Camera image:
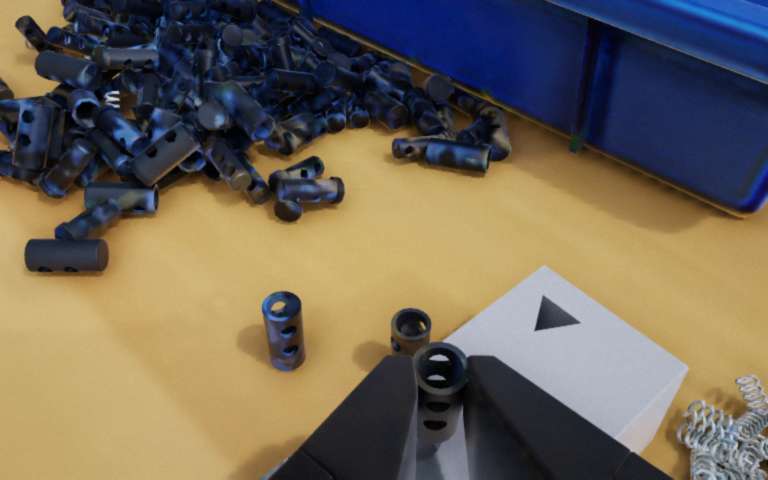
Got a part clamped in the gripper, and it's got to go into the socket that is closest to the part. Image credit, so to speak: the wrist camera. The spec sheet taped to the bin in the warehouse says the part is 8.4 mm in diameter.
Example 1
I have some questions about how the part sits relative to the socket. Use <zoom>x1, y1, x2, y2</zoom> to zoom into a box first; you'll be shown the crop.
<zoom>330, 270, 540, 480</zoom>
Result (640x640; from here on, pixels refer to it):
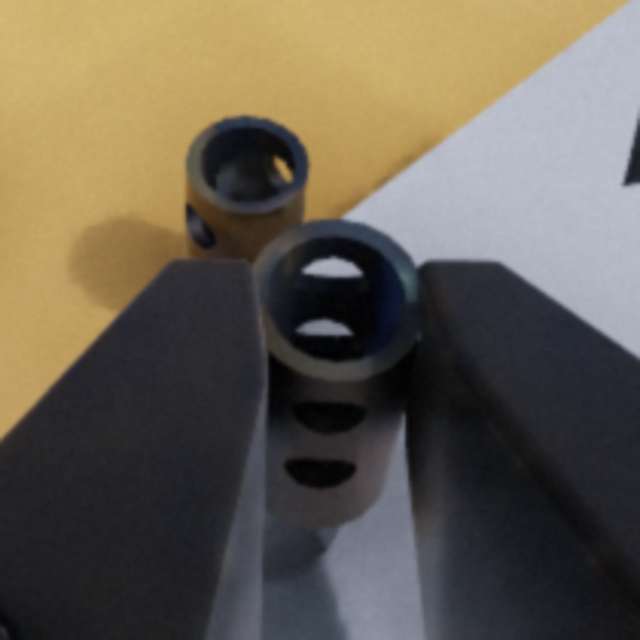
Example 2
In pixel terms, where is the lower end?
(312, 455)
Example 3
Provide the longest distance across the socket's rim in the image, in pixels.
200 px
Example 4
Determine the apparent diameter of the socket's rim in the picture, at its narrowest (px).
178 px
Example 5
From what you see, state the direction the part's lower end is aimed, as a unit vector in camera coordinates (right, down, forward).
[-0.01, 0.61, 0.80]
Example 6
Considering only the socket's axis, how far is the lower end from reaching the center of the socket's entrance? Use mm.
7 mm
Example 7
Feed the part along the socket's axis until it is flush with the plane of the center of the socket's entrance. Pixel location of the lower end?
(306, 526)
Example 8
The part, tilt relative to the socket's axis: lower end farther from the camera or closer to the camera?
farther
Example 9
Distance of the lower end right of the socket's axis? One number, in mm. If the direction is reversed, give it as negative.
3
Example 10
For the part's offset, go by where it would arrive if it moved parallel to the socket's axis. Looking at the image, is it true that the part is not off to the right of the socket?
No
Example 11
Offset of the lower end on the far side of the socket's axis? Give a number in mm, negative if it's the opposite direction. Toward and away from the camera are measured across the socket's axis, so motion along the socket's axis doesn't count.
-2
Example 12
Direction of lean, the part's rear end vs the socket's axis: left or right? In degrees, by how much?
right, 1 degree
